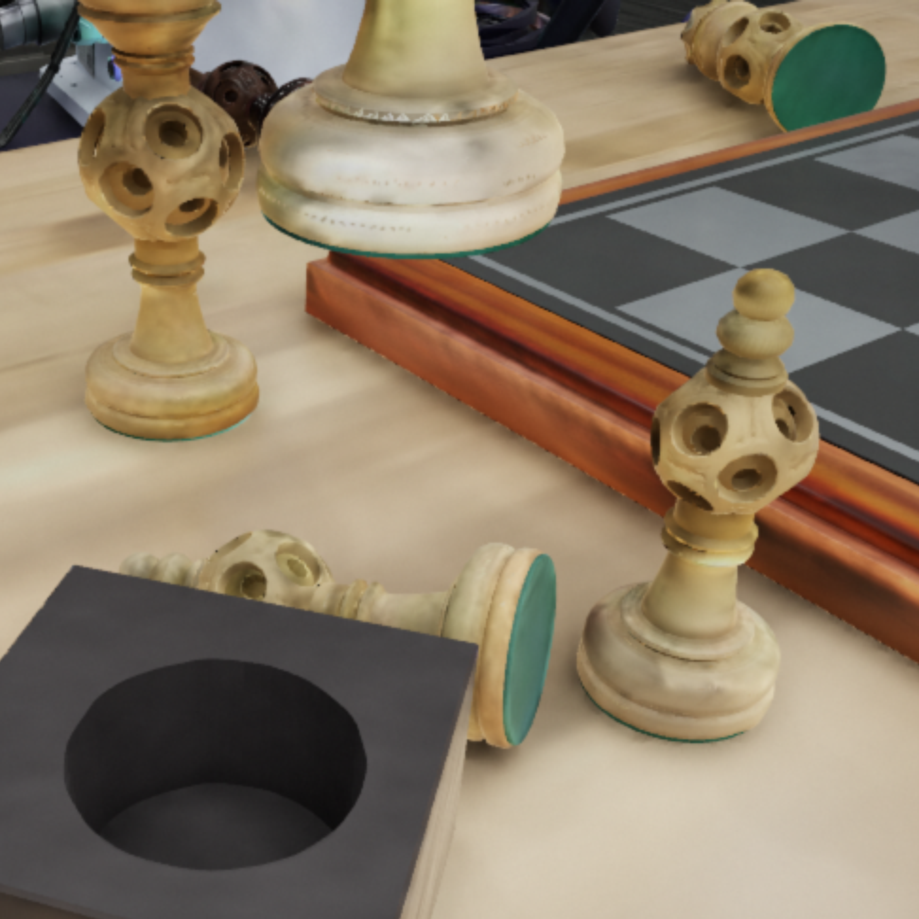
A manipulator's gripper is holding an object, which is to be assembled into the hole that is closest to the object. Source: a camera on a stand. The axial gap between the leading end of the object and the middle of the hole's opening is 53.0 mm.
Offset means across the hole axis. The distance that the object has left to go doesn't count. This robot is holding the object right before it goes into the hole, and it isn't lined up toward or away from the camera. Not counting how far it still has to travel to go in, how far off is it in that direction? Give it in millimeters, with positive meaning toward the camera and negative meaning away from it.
-26.1 mm
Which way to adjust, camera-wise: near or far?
Near.
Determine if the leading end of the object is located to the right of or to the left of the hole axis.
Right
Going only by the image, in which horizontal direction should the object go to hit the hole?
Leftward
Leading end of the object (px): [403, 206]
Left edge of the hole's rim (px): [63, 747]
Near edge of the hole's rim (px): [201, 871]
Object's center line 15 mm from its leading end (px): [414, 54]
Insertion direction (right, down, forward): [0.01, 0.83, 0.56]
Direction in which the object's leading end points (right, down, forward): [0.01, 0.83, 0.55]
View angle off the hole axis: 47 degrees
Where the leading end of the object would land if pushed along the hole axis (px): [373, 617]
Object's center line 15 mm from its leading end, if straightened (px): [414, 54]
